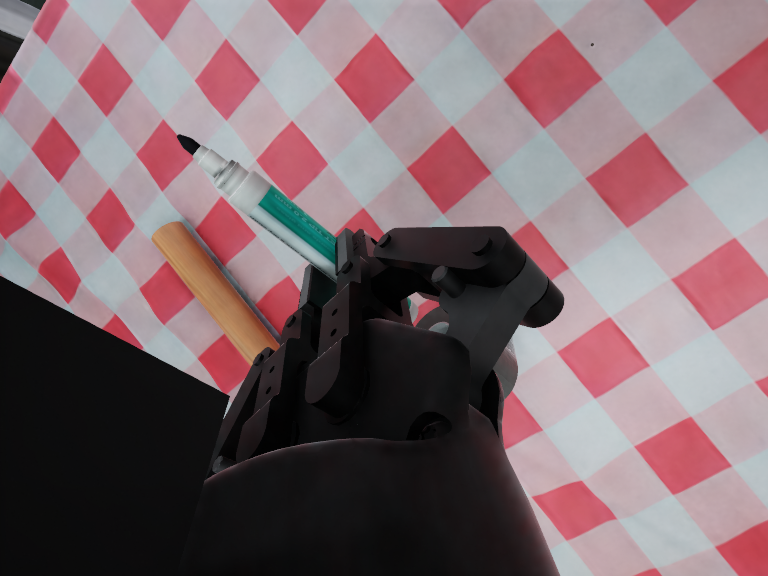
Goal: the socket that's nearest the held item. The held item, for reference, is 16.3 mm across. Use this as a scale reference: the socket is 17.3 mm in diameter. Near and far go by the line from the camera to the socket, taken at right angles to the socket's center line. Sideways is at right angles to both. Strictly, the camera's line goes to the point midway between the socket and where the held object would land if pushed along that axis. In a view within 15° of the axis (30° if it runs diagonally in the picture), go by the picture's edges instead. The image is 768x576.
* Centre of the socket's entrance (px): (437, 337)
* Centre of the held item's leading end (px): (408, 317)
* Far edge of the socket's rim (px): (429, 330)
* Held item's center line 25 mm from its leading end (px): (373, 289)
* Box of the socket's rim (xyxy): [424, 323, 450, 351]
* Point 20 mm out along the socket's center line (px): (413, 317)
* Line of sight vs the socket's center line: 50 degrees
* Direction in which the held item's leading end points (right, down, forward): [0.70, 0.56, 0.45]
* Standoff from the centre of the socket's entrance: 21 mm
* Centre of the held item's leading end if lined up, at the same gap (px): (411, 316)
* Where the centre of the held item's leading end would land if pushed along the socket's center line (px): (433, 338)

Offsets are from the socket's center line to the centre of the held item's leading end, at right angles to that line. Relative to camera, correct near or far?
Near

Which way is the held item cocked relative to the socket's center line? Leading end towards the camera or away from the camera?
Towards
